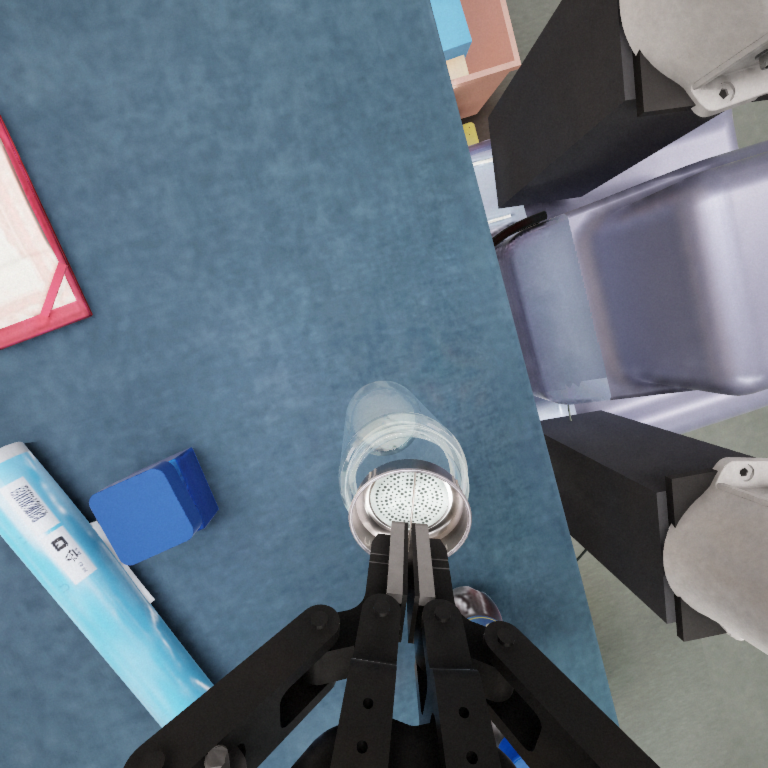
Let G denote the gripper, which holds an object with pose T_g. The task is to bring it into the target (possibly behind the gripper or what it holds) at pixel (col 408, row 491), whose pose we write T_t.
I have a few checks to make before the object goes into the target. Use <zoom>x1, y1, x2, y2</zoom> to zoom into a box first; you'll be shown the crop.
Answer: <zoom>270, 390, 510, 630</zoom>
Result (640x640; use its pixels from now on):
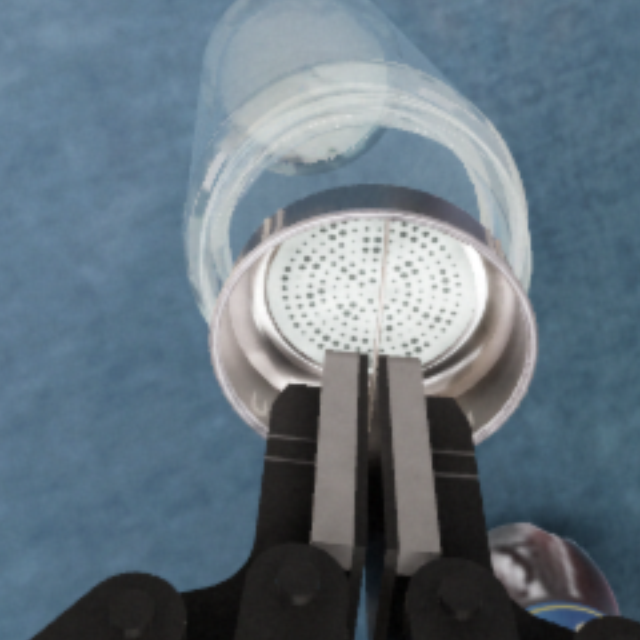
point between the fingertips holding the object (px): [365, 433]
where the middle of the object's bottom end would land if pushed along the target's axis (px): [364, 271]
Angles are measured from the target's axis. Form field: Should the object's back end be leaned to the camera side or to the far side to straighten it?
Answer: The back end should be leaned 14° to the camera side.
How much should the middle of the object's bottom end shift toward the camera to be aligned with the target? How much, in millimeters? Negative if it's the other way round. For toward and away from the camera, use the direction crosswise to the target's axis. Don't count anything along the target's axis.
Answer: 0
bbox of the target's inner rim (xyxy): [222, 127, 512, 410]
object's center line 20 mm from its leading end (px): [373, 372]
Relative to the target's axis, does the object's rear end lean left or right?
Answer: left
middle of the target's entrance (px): [369, 271]
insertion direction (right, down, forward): [-0.07, -0.11, 0.99]
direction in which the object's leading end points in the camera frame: [0.04, -0.39, 0.92]
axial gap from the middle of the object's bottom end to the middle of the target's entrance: 9 mm
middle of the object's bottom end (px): [371, 290]
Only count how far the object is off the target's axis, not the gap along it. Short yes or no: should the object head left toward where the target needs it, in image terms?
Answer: No
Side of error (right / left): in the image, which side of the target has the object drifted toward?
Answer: Left
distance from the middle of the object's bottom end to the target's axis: 1 mm
